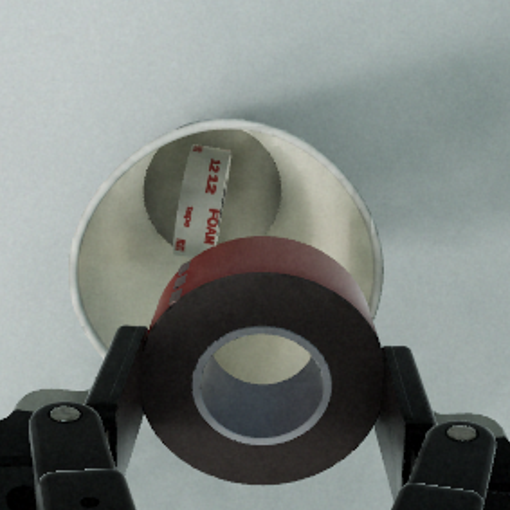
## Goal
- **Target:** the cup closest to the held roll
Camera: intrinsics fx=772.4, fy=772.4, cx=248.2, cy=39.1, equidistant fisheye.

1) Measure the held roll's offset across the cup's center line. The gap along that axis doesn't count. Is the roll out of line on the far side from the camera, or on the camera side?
On the far side from the camera, 6.9 mm.
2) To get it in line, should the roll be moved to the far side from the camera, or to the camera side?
To the camera side, 6.9 mm.
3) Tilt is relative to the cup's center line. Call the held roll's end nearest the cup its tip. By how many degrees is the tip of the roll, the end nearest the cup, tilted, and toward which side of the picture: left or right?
6° to the right
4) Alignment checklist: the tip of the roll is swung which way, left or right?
right
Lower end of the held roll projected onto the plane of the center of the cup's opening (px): (250, 296)
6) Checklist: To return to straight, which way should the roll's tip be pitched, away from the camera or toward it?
The tip should be pitched 2° away from the camera.
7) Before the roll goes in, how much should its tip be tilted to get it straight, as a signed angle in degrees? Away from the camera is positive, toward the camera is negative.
+2°
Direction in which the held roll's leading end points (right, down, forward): [0.02, -0.05, 1.00]
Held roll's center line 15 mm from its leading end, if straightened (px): (268, 361)
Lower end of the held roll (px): (261, 337)
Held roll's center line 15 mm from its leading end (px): (261, 365)
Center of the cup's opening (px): (228, 277)
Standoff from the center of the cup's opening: 31.9 mm
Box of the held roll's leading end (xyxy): [153, 236, 371, 429]
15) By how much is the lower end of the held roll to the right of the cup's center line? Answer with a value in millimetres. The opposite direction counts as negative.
5.0
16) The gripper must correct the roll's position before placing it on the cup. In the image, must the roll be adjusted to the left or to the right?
To the left
